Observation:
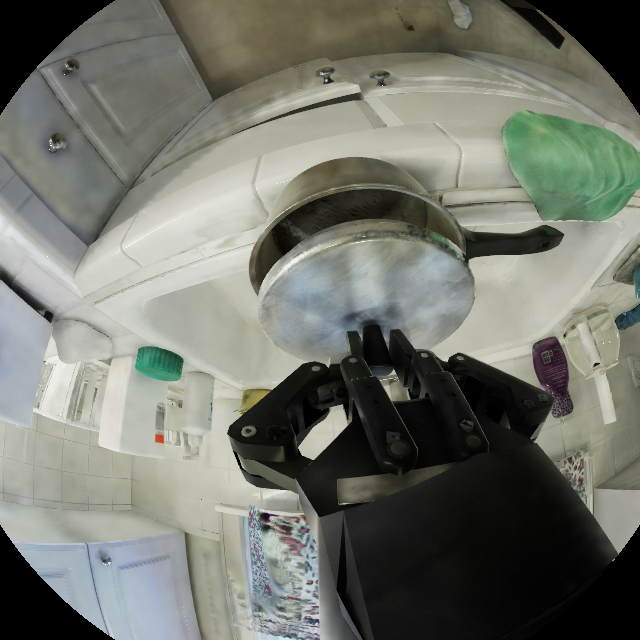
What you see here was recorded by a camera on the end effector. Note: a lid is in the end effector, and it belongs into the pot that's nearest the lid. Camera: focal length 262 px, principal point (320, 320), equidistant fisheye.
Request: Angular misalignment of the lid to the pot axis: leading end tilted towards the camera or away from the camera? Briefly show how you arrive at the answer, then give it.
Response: If it were straight, the lid would be seen about 57° from end-on
It's seen about 52° from end-on
Its tail end leans 57 - 52 = 5° towards the camera, so its leading end points away from the camera
Final answer: away
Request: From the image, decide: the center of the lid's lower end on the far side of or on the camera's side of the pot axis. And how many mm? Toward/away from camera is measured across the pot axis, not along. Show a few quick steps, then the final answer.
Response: Leading end at (366, 297), pot at (360, 279)
Gap along the axis ≈ 8.0 mm
Pushed straight in, it lands at (364, 288)
Its miss has a component of 9.6 px away from the camera
Scale that way ≈ 0.78 px/mm
Offset = 9.6 / 0.78 = 12.3 mm
Final answer: far side, 12.3 mm
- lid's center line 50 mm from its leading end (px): (375, 358)
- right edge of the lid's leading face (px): (455, 283)
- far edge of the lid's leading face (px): (372, 341)
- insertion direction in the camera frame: [-0.05, -0.87, 0.48]
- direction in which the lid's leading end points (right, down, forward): [-0.03, -0.83, 0.56]
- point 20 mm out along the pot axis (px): (364, 302)
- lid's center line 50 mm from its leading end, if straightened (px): (376, 360)
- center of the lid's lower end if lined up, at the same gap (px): (362, 288)
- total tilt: 5 degrees
